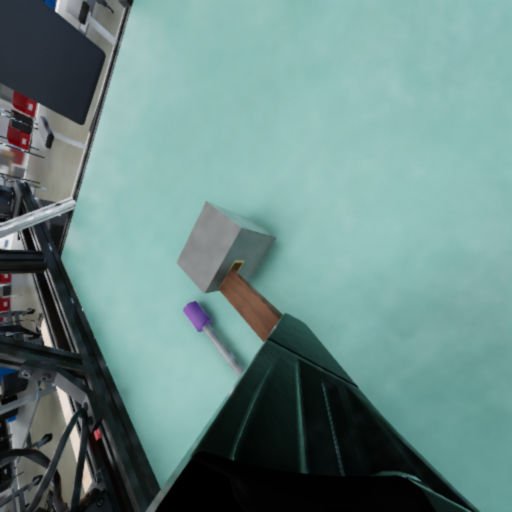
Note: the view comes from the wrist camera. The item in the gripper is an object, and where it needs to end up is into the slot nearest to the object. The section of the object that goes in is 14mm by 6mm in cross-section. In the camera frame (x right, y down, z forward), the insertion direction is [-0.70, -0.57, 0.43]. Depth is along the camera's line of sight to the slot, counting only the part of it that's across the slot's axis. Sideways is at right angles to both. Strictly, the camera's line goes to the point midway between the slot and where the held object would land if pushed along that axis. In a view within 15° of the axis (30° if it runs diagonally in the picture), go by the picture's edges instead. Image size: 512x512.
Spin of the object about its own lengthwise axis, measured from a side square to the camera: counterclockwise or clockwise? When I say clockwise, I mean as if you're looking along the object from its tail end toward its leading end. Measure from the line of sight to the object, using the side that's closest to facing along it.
counterclockwise
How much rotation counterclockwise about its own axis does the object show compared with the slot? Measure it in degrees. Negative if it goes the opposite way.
-6
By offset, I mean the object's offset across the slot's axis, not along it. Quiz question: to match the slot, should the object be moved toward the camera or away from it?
Away from it
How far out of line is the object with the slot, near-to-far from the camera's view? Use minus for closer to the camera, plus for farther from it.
-3.7 mm
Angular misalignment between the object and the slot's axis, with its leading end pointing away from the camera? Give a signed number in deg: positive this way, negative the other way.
1
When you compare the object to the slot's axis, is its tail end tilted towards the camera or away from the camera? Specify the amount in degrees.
1° towards
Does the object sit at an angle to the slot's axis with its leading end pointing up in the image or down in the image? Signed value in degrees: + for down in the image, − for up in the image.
-1
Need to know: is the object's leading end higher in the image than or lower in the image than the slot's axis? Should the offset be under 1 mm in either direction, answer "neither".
lower
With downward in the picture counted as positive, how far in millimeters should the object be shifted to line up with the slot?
-4.7 mm
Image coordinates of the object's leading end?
(226, 279)
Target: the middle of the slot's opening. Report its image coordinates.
(232, 273)
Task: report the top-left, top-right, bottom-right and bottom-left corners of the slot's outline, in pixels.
(234, 262), (242, 262), (230, 283), (221, 285)
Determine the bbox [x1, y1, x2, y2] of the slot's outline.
[221, 262, 242, 285]
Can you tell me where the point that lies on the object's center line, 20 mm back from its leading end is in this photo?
(250, 304)
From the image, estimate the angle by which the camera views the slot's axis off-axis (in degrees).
63
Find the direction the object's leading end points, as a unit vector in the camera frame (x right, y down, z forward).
[-0.69, -0.57, 0.45]
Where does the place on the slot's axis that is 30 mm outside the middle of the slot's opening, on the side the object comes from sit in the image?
(269, 309)
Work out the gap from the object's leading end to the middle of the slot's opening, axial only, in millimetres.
1.8
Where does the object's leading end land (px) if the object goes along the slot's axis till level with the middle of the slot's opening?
(224, 277)
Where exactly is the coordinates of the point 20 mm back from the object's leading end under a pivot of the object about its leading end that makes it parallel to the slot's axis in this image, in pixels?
(251, 303)
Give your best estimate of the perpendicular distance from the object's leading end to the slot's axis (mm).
6.0
